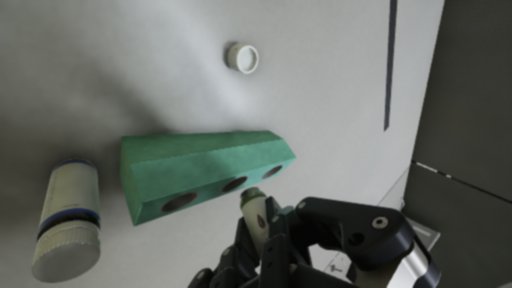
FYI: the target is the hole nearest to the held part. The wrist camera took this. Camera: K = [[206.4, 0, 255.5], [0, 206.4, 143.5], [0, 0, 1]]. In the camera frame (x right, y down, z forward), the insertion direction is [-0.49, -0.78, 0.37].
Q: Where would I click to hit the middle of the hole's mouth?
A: [234, 184]
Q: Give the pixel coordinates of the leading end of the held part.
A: [249, 193]
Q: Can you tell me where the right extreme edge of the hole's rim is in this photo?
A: [247, 177]
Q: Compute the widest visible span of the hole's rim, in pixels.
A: 29
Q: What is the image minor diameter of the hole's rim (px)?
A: 8
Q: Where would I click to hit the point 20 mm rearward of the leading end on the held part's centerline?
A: [258, 213]
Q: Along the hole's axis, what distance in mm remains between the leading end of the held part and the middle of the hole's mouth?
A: 12 mm
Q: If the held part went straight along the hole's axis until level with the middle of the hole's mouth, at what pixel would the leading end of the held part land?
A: [243, 181]
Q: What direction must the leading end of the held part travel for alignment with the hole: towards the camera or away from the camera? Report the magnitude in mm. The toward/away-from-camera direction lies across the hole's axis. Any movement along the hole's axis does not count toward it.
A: Unclear from this view: probably between 9 mm towards and 5 mm away. A closer look or another angle would help.
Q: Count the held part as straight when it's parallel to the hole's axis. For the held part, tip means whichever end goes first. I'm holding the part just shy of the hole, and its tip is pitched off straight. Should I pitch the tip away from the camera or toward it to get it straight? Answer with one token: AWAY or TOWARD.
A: TOWARD
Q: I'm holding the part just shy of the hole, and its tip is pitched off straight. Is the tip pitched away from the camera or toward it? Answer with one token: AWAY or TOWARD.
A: AWAY
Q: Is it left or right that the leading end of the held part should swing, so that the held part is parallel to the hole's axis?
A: Left
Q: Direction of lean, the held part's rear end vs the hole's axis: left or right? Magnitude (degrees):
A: 5° left
